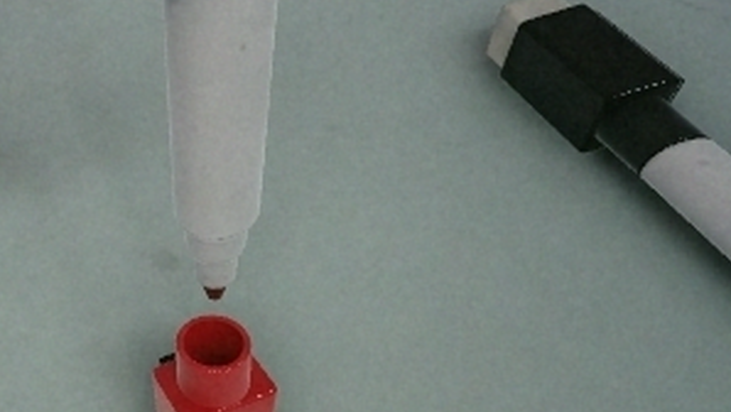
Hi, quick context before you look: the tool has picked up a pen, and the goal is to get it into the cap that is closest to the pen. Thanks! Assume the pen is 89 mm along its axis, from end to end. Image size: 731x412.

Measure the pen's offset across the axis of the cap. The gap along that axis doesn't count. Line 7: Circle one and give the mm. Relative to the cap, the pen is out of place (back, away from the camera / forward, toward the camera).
Back, away from the camera, 5.9 mm
